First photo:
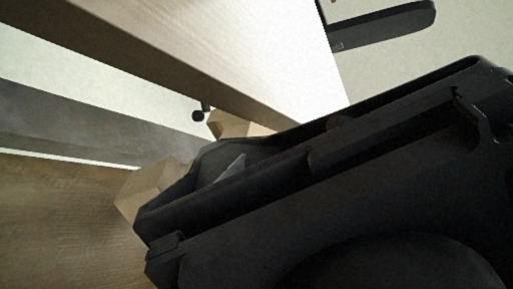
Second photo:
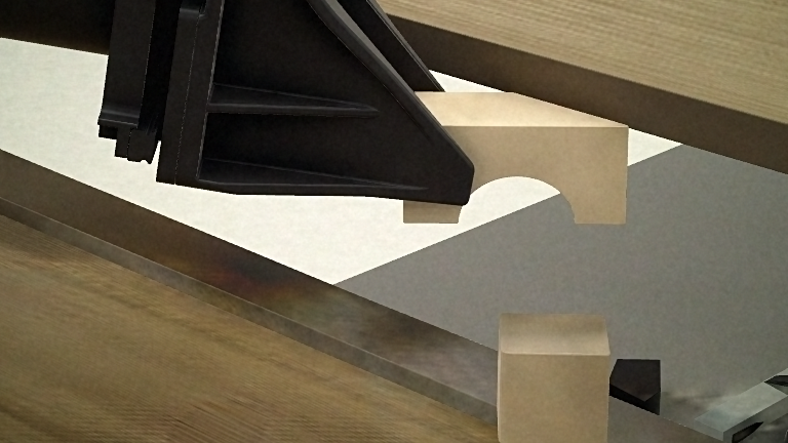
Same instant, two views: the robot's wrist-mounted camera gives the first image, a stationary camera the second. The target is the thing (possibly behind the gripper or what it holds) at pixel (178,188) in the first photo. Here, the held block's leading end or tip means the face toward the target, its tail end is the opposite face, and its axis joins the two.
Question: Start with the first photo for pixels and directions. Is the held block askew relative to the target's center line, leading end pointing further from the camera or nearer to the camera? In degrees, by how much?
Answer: 0°
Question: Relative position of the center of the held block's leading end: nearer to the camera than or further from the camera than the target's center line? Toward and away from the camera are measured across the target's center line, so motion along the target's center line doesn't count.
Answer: nearer
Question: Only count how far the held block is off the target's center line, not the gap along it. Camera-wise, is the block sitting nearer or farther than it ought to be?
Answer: nearer
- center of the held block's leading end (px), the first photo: x=212, y=164
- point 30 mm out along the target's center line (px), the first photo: x=224, y=171
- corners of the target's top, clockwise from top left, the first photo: x=172, y=153, x=197, y=189, x=185, y=225, x=155, y=187
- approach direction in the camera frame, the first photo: [-0.88, 0.33, 0.34]
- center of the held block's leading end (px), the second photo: x=512, y=205
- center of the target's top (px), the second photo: x=553, y=332
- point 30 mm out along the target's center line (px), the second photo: x=556, y=234
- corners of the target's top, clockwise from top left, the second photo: x=498, y=312, x=605, y=313, x=611, y=354, x=500, y=352
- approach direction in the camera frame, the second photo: [-0.01, 0.93, 0.36]
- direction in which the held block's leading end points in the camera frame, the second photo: [0.00, 0.93, 0.37]
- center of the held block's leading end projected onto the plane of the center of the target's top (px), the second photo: x=510, y=313
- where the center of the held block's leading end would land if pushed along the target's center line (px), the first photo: x=158, y=184
